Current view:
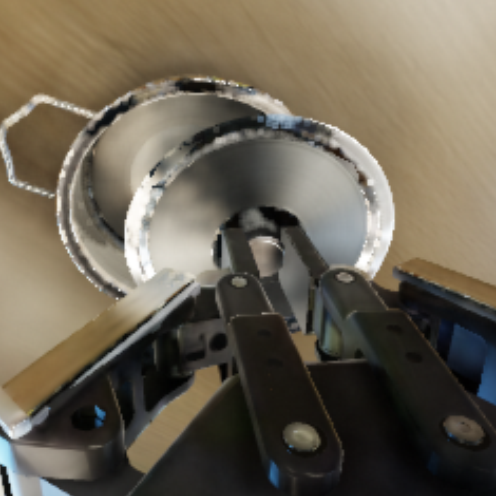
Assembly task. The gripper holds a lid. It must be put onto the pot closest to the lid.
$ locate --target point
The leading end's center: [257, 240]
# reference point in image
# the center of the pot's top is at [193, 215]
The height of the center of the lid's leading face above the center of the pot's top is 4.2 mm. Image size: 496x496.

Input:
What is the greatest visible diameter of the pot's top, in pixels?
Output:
276 px
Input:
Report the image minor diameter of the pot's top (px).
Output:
238 px
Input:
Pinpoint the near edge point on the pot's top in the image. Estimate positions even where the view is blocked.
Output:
[154, 83]
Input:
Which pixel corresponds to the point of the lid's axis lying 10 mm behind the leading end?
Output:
[262, 256]
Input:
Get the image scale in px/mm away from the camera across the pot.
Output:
2.4
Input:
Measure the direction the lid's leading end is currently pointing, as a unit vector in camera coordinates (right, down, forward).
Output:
[-0.03, -0.52, 0.85]
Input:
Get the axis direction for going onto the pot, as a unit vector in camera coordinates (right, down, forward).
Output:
[-0.05, -0.51, 0.86]
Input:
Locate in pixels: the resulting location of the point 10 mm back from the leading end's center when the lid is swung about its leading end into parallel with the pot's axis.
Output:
[262, 256]
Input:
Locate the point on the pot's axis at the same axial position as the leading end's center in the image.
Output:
[194, 221]
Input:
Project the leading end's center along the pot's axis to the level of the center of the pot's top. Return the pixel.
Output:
[255, 234]
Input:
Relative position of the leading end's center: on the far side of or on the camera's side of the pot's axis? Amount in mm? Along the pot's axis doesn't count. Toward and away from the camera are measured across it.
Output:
Far side, 15 mm
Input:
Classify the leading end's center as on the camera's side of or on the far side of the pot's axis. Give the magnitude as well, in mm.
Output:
Far side, 15 mm
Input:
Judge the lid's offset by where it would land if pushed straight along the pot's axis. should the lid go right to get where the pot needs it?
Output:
no
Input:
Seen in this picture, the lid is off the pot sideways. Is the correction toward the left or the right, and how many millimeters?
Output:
Toward the left, 20 mm
